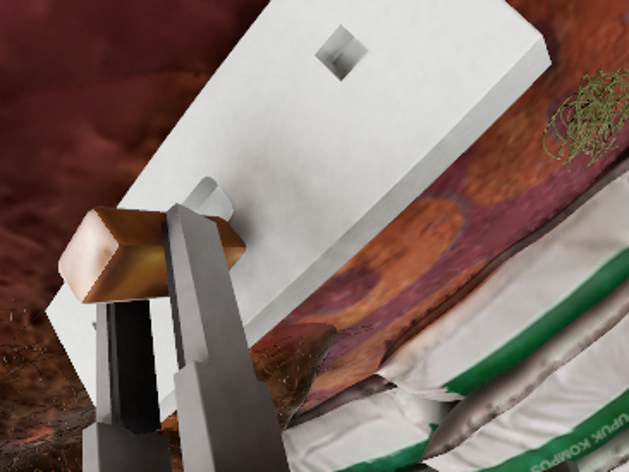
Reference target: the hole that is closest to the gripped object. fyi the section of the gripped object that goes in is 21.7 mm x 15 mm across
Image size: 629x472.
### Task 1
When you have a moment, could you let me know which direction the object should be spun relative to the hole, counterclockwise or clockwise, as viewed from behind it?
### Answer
Clockwise

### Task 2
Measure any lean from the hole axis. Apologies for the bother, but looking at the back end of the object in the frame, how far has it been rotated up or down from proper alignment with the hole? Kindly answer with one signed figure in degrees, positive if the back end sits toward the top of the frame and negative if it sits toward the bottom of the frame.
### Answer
+4°

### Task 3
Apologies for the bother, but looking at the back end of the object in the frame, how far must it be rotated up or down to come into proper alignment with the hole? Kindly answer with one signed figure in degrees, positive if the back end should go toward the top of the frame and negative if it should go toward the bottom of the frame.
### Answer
-4°

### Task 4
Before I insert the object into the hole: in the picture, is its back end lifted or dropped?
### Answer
Lifted

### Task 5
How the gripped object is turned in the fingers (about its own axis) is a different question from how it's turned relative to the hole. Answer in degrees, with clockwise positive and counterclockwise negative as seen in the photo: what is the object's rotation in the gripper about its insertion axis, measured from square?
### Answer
-13°

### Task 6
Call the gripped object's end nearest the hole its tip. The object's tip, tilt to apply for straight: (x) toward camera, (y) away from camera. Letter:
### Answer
x

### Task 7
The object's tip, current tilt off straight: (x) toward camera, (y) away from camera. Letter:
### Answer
y

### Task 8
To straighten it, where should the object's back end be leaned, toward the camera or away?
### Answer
It should be leaned away from the camera.

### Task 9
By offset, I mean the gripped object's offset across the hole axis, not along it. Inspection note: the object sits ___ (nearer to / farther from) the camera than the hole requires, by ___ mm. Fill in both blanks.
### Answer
Nearer to, 8.0 mm

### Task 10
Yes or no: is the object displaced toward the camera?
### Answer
Yes

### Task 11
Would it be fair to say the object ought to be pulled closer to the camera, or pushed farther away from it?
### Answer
pushed

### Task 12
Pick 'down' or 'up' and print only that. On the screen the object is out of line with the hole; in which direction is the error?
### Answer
down

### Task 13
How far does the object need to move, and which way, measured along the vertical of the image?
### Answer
12.8 mm toward the top

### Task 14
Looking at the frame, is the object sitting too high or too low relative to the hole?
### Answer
Too low
